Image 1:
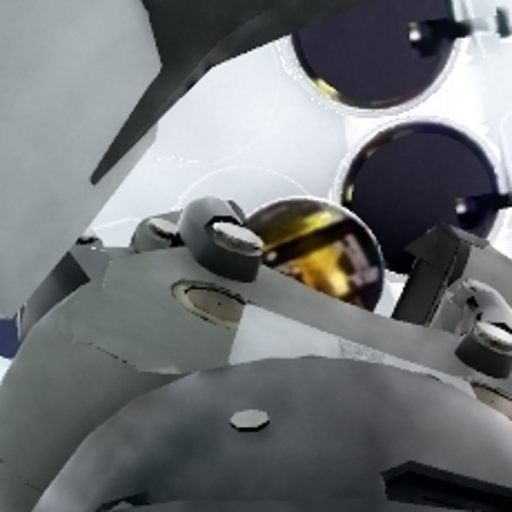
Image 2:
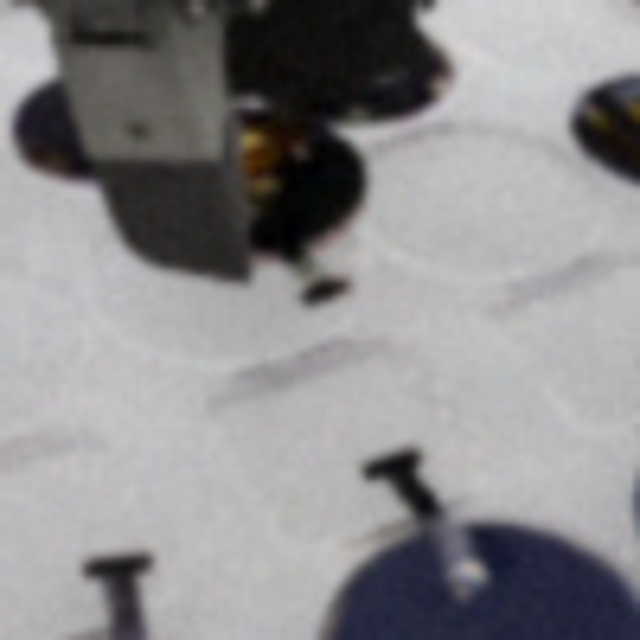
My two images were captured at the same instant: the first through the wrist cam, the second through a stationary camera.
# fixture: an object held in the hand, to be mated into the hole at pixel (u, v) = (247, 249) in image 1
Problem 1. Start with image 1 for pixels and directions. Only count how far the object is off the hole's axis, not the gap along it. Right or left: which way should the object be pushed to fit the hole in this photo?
It should be pushed to the left.
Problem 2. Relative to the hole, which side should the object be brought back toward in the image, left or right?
Left
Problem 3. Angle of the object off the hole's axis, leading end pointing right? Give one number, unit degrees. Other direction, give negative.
+1.1
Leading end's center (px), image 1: (304, 272)
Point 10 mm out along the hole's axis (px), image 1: (241, 261)
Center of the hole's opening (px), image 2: (225, 264)
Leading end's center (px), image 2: (242, 187)
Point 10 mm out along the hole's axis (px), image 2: (223, 217)
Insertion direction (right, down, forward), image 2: [-0.03, 0.85, 0.52]
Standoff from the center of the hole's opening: 4 mm
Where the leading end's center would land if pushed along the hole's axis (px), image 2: (242, 205)
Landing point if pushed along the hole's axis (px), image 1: (305, 266)
